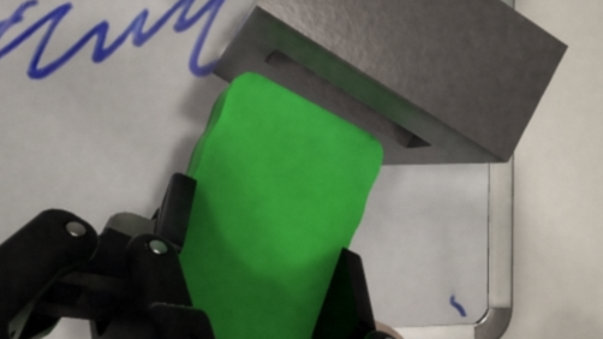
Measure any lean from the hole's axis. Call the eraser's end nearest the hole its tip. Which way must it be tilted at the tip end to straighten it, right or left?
right
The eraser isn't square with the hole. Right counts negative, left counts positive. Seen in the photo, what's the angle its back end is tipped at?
-7°
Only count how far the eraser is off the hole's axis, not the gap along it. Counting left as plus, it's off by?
10 mm
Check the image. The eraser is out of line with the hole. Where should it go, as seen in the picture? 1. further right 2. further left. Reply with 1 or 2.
1
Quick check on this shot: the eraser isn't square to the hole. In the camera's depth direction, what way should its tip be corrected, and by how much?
Toward the camera, 10°
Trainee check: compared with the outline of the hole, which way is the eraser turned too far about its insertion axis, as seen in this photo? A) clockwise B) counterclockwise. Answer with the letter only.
A
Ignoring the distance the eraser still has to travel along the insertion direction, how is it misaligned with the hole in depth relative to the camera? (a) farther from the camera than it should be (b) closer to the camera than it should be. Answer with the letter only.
a
